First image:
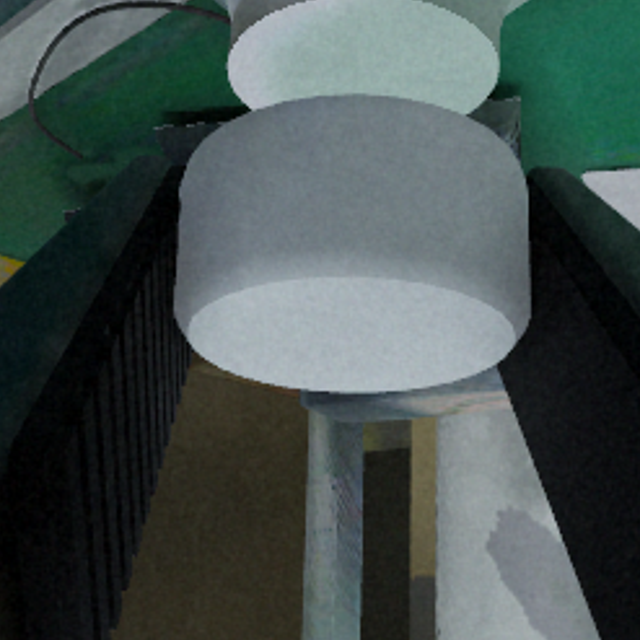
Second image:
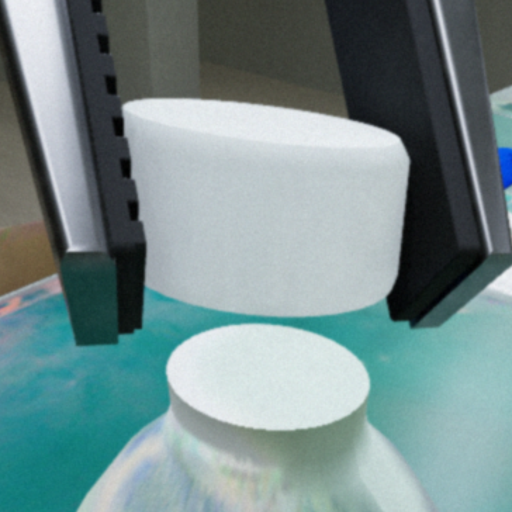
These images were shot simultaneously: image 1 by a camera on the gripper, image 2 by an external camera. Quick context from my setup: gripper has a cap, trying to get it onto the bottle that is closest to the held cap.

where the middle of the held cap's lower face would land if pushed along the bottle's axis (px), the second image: x=261, y=364

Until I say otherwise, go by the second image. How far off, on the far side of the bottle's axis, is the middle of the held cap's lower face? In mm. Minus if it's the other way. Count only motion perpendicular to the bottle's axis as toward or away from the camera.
2

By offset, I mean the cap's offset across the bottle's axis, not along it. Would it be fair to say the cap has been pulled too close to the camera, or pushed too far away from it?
pushed
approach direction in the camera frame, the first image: [0.04, -0.96, 0.28]
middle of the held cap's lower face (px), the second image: x=265, y=267
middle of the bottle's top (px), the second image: x=271, y=371
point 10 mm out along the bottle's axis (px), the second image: x=273, y=308
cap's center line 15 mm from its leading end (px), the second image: x=266, y=140
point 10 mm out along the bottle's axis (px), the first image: x=359, y=158
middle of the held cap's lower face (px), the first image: x=351, y=192
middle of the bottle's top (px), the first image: x=361, y=77
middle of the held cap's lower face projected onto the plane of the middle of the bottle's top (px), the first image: x=354, y=67
